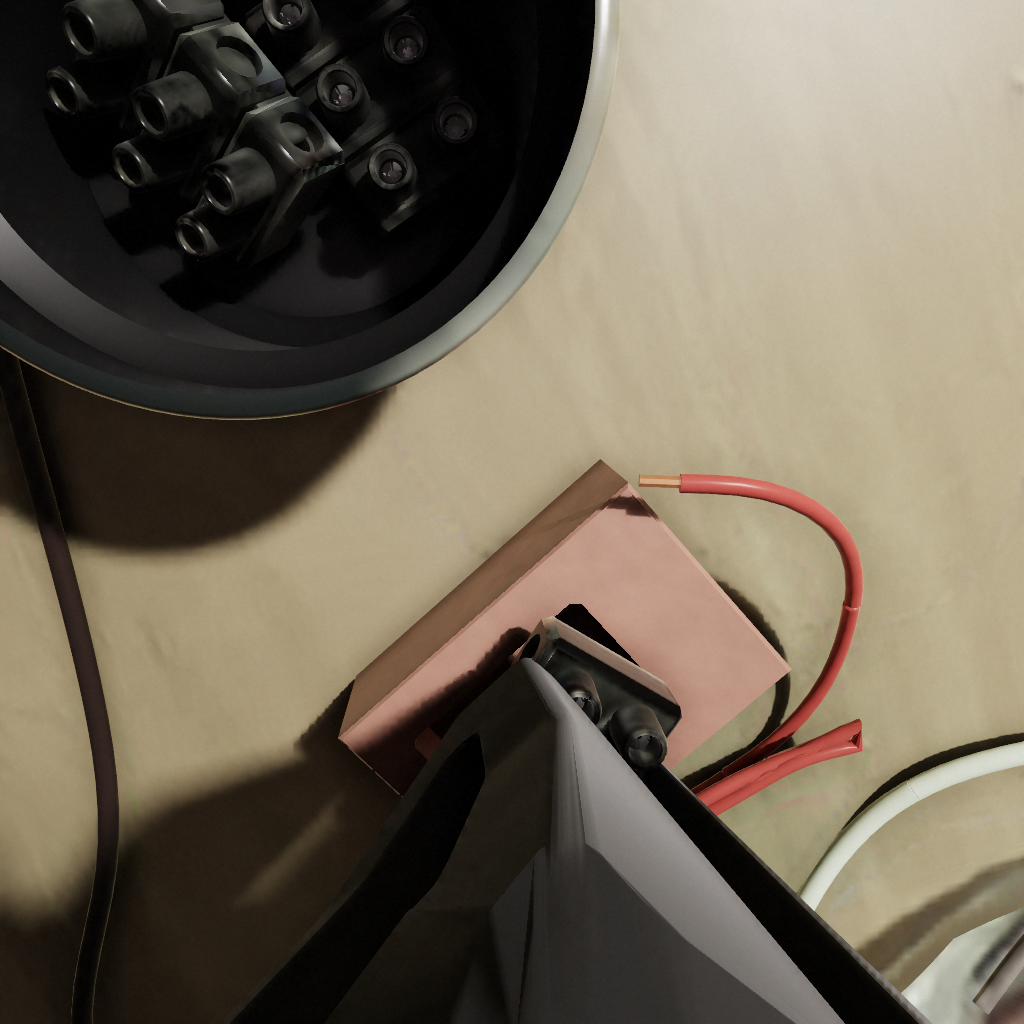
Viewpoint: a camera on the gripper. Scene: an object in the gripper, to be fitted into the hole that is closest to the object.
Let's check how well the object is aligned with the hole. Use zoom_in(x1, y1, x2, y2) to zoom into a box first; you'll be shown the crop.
zoom_in(370, 510, 850, 990)
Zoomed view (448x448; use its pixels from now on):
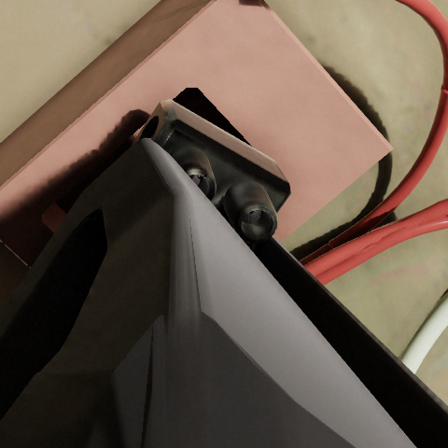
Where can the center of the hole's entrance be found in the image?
x=161, y=198
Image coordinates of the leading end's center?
x=164, y=209
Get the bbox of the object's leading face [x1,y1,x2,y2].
[52, 92, 278, 318]
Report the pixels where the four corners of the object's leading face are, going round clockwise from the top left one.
x=163, y=92, x=278, y=160, x=166, y=318, x=52, y=259
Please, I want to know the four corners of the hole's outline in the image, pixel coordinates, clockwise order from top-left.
x=37, y=217, x=192, y=82, x=284, y=180, x=132, y=307
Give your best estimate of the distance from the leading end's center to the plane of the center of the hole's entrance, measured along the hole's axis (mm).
6.9
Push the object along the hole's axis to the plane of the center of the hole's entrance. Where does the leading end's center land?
x=160, y=188
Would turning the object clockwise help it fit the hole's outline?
Yes.
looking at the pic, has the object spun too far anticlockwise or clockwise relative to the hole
anticlockwise
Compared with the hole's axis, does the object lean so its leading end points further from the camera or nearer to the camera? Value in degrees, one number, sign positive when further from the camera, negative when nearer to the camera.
0
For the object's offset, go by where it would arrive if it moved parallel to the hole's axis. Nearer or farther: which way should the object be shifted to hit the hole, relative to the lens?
Farther
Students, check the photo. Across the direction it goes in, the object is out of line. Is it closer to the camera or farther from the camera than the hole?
Closer
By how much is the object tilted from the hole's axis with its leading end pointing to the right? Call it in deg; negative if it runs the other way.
-1
